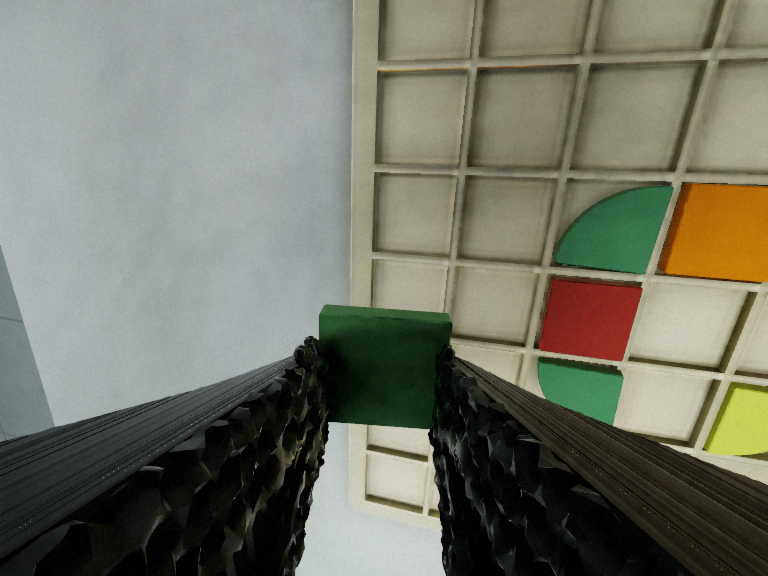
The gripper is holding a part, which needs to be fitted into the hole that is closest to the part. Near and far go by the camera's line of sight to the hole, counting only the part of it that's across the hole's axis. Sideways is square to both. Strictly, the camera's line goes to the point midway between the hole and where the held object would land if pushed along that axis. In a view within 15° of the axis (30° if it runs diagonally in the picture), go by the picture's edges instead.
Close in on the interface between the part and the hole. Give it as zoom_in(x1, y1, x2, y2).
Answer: zoom_in(300, 180, 600, 480)
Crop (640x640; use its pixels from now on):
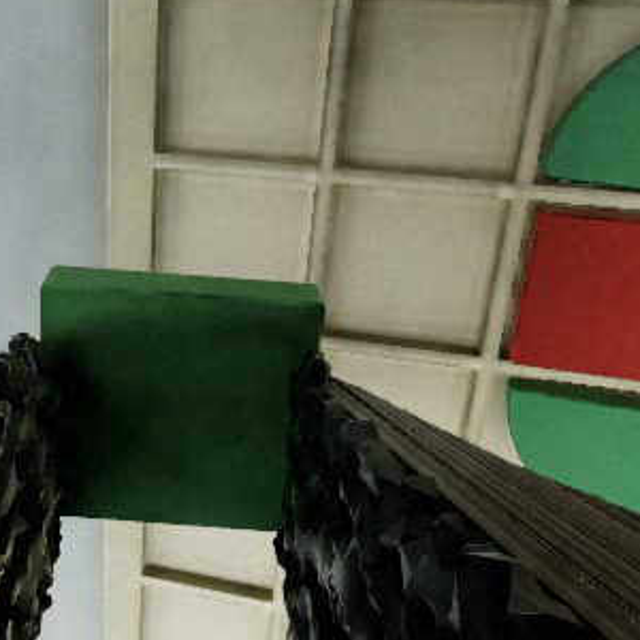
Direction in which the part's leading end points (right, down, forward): [0.03, -0.34, 0.94]

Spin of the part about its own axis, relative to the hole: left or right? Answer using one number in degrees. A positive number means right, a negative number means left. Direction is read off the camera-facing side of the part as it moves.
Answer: 2

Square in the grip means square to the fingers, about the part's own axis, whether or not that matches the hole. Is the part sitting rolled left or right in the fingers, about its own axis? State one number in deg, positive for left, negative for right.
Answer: -2
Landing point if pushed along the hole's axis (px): [254, 226]

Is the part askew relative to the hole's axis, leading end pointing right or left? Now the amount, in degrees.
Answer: Left, 11°

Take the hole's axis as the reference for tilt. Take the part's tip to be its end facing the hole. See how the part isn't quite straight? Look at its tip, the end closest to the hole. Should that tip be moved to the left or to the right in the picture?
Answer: Right
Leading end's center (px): [175, 390]

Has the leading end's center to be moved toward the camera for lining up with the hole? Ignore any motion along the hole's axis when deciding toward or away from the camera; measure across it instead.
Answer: No

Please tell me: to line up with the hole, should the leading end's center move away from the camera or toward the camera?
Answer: Away
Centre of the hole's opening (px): [227, 251]
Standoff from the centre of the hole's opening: 54.8 mm

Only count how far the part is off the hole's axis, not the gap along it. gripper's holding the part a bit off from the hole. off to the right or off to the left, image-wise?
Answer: to the right

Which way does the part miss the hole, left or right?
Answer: right
